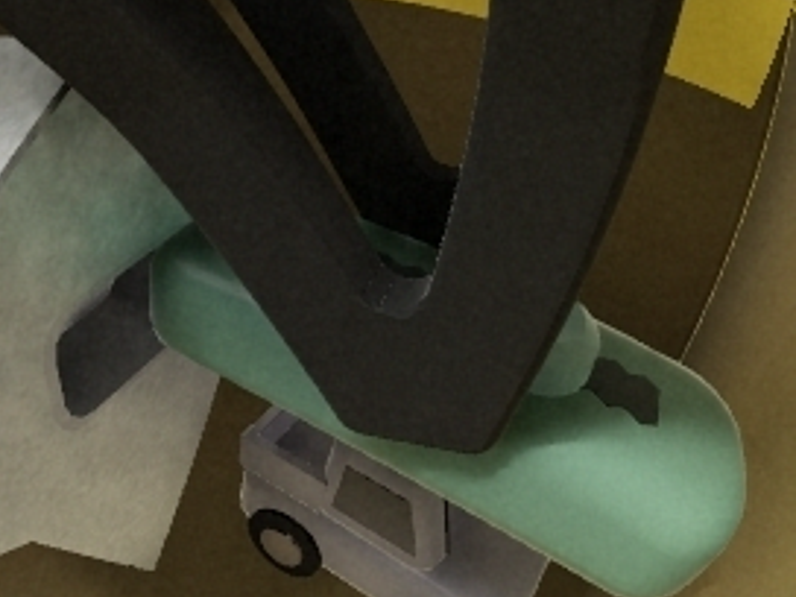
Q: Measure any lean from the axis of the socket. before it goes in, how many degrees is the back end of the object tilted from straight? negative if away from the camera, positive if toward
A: -2°
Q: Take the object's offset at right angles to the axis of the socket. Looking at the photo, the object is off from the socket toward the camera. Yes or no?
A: No
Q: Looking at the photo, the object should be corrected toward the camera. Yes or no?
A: Yes
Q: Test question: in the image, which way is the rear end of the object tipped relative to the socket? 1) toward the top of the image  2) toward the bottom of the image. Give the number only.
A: 2
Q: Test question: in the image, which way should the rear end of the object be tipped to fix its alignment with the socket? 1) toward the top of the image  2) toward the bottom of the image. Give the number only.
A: 1
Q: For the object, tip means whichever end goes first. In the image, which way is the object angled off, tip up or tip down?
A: Tip up
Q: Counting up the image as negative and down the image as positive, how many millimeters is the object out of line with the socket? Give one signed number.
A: -10.7 mm
